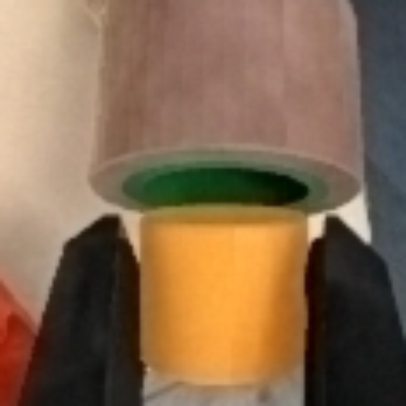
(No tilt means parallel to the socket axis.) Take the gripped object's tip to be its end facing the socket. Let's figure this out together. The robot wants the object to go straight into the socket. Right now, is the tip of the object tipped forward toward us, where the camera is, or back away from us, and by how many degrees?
Forward toward us, 21 degrees.

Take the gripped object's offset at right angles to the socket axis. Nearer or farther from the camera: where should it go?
farther
